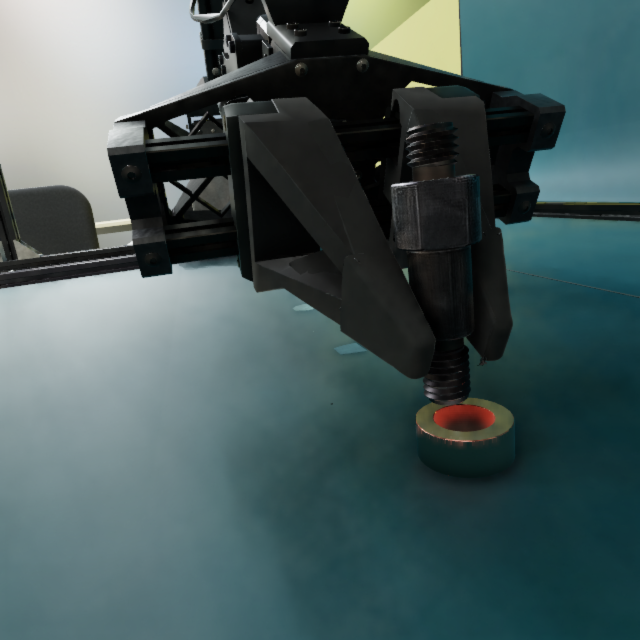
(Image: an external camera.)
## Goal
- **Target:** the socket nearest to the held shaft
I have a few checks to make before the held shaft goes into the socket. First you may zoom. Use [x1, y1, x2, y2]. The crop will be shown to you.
[350, 210, 580, 440]
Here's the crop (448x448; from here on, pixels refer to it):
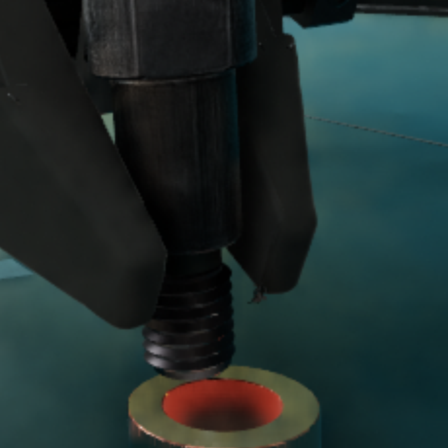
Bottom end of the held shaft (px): (187, 364)
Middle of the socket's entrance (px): (221, 403)
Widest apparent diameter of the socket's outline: 118 px
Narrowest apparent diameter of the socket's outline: 52 px
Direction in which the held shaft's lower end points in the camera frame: [0.12, 0.96, 0.26]
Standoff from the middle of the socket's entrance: 6.0 mm
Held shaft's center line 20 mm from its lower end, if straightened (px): (180, 220)
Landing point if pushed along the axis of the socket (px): (189, 405)
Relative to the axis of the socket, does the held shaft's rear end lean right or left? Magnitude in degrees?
1 deg left
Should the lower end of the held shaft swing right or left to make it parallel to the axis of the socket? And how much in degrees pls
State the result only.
1 deg left
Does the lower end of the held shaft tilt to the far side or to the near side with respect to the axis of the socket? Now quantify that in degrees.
0 deg
